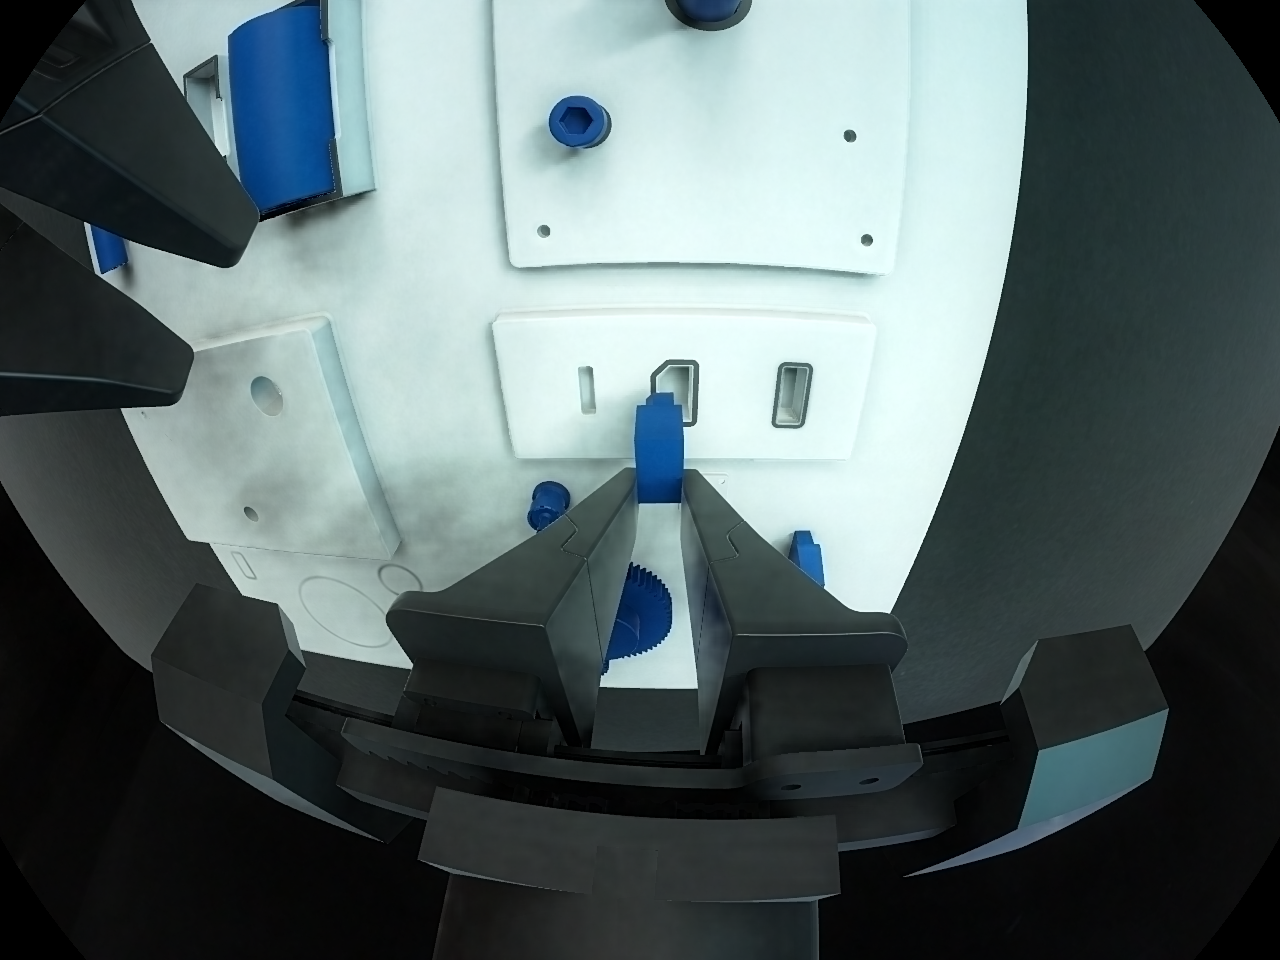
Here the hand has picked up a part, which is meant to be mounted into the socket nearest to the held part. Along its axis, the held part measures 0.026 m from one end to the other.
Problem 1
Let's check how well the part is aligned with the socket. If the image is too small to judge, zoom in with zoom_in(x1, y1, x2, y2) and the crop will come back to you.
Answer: zoom_in(570, 340, 720, 490)
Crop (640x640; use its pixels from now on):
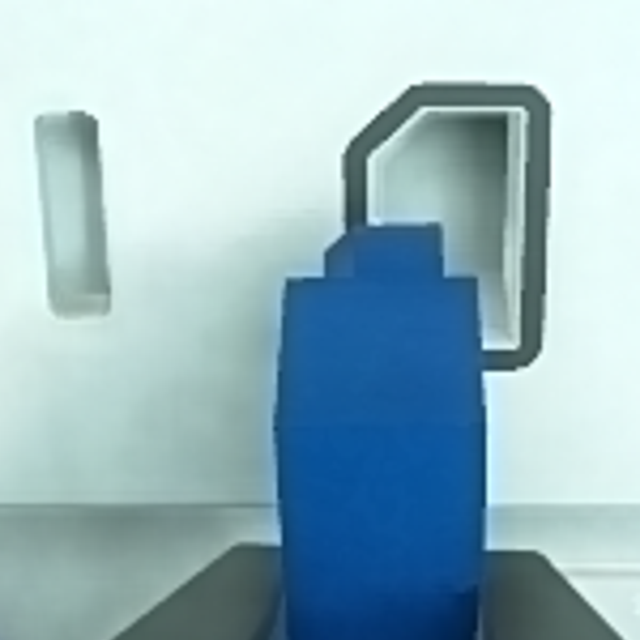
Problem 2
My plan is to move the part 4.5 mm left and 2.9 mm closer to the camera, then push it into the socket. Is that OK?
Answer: Not yet. That move goes the wrong way. Tilt the part's tail end 4 deg closer to the camera, pivoting on its leading end. Move the part 4.5 mm right and 2.9 mm closer to the camera. Then guide it straight in.
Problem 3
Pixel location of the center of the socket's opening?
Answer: (446, 232)
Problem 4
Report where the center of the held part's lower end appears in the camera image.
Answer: (384, 327)
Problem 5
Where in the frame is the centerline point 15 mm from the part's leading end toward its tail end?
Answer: (384, 456)
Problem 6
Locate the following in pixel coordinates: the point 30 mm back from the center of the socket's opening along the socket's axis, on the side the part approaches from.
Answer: (456, 453)
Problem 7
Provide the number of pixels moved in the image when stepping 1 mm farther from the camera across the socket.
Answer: 12.4
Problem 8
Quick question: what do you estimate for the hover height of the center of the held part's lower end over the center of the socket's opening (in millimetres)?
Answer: 8.8
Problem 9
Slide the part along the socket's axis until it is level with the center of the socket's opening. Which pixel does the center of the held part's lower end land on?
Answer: (385, 268)
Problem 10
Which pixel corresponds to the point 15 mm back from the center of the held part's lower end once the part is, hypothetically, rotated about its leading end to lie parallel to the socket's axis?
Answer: (383, 441)
